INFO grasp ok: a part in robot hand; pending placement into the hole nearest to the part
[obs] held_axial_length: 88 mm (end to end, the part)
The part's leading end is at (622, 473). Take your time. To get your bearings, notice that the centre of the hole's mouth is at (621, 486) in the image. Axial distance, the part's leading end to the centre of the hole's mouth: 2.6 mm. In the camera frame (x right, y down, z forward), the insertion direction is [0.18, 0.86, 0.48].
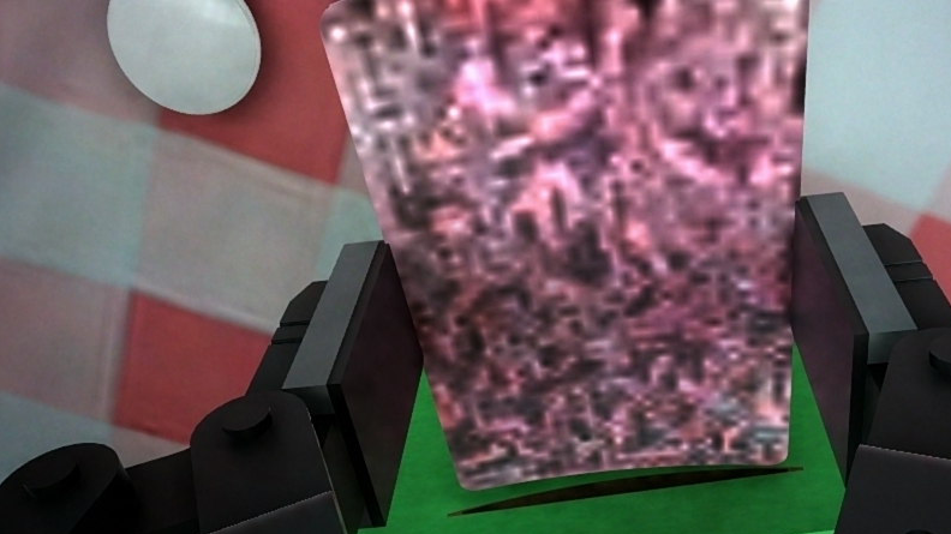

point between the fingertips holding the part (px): (597, 285)
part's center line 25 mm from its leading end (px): (609, 370)
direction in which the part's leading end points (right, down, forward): [0.12, 0.74, 0.66]
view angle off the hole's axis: 52 deg
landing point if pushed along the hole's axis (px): (624, 485)
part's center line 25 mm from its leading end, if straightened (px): (598, 352)
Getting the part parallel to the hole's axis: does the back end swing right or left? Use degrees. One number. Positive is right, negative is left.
-2
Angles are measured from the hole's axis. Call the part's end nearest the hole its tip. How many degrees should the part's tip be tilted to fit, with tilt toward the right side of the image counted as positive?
2°
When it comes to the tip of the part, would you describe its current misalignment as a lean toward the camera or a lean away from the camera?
Away
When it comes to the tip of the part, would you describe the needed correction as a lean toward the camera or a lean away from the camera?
Toward
